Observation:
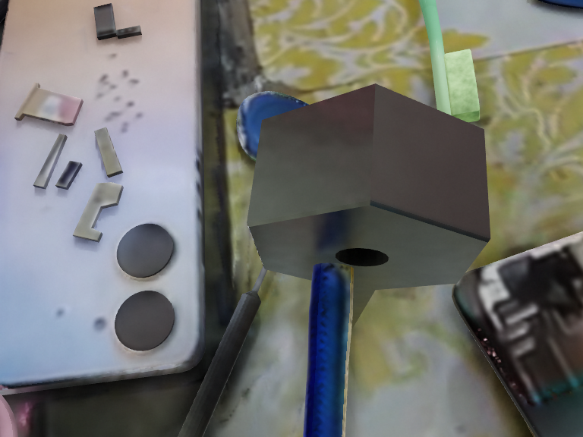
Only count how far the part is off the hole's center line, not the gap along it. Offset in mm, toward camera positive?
-3.4 mm
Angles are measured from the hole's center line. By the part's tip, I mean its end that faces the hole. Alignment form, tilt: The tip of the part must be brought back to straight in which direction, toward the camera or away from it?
The tip must be brought back 5° away from the camera.
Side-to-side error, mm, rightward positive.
-5.3 mm
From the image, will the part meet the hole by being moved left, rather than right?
No
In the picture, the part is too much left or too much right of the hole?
Too much left
